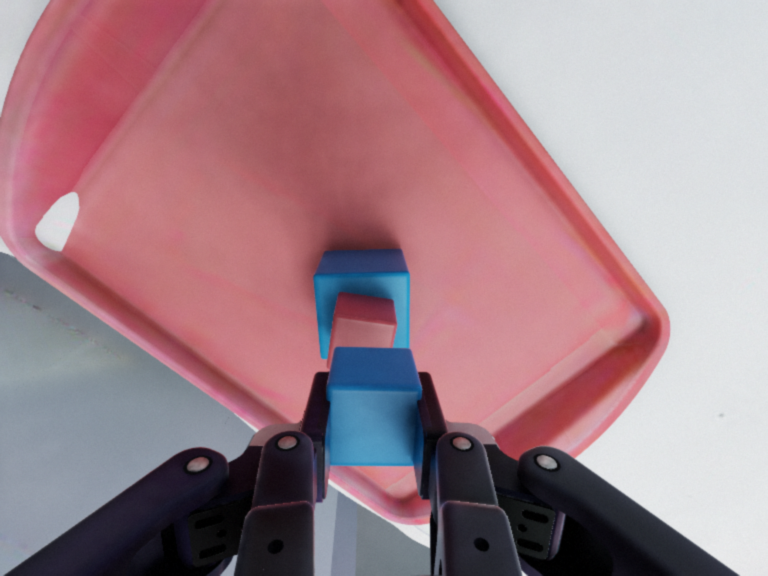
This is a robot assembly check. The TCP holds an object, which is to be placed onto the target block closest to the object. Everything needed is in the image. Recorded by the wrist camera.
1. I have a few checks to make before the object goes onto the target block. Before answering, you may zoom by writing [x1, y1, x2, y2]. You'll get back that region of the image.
[280, 260, 520, 500]
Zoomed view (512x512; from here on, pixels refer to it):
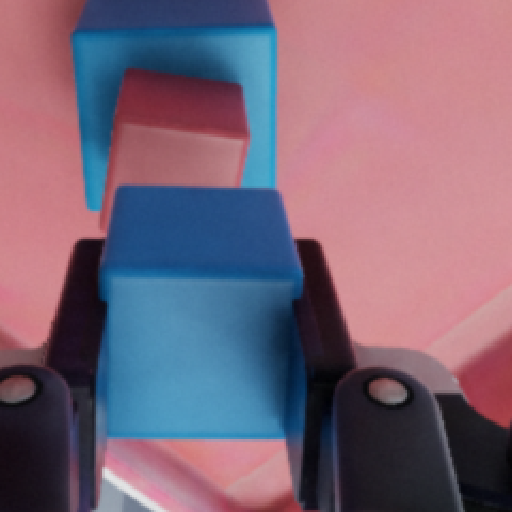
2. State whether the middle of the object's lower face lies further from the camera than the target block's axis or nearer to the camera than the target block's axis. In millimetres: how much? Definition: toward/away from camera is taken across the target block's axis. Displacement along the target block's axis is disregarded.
nearer, 1.9 mm
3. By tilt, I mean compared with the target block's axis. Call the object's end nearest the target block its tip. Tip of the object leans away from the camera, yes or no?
Yes
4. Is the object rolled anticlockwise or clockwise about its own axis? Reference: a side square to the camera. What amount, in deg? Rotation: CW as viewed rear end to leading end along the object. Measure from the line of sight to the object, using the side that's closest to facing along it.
clockwise, 3.4°
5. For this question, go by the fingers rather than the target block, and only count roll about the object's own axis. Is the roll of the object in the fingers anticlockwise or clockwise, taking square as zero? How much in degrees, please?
clockwise, 0.5°
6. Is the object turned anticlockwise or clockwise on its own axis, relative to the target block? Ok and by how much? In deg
anticlockwise, 7.2°
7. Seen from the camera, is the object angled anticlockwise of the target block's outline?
Yes
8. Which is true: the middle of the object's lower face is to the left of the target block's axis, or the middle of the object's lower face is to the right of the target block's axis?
right
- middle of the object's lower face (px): (195, 257)
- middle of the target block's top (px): (173, 186)
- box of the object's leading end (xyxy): [113, 181, 281, 329]
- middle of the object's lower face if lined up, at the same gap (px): (169, 266)
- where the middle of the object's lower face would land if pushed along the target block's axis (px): (195, 178)
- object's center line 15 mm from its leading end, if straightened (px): (196, 312)
